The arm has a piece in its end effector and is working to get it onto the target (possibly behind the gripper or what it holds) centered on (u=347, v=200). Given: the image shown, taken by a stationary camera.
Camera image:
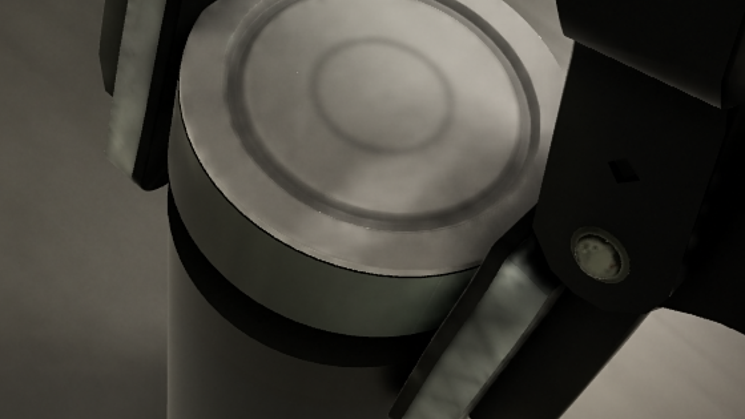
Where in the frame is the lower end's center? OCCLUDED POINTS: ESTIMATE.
x=355, y=166
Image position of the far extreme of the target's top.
x=381, y=62
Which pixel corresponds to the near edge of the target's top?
x=307, y=363
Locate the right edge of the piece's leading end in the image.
x=535, y=218
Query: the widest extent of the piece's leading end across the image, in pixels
375
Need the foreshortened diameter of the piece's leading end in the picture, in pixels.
302
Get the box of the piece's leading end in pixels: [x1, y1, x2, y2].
[168, 24, 536, 335]
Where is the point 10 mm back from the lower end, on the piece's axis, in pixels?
x=376, y=110
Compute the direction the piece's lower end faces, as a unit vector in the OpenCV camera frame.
[-0.17, 0.57, 0.80]
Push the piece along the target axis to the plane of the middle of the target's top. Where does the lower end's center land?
x=347, y=198
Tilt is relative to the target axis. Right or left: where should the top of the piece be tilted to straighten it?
left
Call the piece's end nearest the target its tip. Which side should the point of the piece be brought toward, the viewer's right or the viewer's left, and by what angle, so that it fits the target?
The viewer's right, 4°
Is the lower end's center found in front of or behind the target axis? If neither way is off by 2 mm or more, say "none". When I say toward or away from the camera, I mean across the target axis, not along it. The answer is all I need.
none
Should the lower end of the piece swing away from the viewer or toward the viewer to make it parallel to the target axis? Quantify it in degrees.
3° away
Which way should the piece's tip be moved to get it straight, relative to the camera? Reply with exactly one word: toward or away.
away
